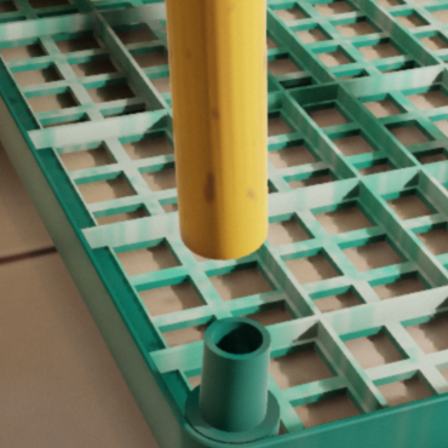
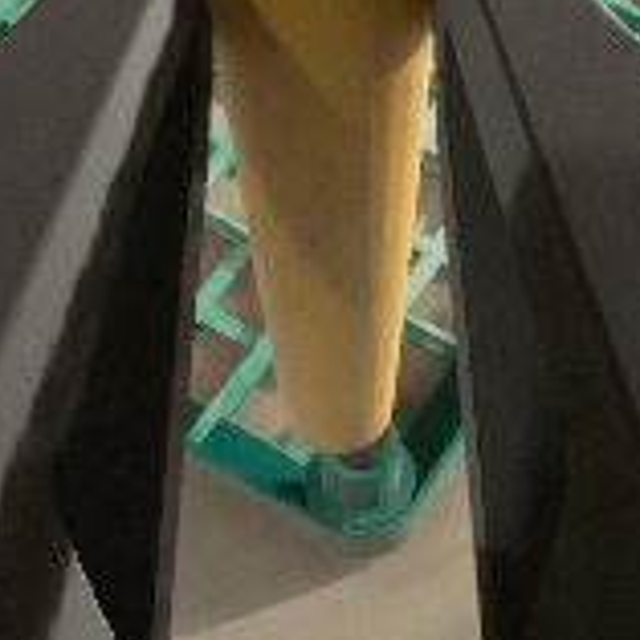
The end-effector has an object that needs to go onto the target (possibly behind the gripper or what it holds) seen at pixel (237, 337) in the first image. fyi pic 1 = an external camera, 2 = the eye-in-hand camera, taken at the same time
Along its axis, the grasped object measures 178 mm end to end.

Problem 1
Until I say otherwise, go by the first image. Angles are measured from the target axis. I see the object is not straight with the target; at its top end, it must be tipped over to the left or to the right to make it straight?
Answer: It must be tipped to the right.

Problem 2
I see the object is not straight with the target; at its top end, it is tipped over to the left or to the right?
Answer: It is tipped to the left.

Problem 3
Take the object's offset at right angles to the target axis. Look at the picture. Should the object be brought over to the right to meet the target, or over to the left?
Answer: right

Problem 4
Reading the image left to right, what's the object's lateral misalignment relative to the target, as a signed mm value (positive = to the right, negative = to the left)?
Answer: -4.8 mm

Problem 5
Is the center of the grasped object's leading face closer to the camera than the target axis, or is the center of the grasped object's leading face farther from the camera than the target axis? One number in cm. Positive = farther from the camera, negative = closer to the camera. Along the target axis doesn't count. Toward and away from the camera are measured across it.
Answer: 0.01

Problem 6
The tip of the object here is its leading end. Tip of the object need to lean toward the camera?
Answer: Yes

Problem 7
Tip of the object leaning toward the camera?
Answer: No

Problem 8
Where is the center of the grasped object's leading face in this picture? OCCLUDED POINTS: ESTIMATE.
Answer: [223, 229]

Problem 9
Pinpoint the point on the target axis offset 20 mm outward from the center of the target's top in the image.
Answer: [242, 268]

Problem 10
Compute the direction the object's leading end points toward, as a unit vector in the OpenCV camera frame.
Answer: [0.03, 0.78, 0.63]

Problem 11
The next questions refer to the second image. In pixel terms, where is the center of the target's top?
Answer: [360, 443]

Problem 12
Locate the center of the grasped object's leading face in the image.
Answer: [337, 402]

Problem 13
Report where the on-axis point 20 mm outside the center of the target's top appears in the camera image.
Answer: [360, 409]

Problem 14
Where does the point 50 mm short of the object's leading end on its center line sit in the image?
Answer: [334, 329]

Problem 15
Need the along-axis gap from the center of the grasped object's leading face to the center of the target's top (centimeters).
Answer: 3.01 cm

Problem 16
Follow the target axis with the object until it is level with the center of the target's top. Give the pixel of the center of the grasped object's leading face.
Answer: [339, 455]

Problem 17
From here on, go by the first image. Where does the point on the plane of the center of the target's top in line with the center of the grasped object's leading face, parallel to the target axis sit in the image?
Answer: [217, 335]

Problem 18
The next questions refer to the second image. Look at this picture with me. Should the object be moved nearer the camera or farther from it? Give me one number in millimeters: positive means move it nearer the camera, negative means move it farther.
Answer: -2.4 mm

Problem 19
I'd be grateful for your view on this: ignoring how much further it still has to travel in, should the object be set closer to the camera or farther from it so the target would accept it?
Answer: farther
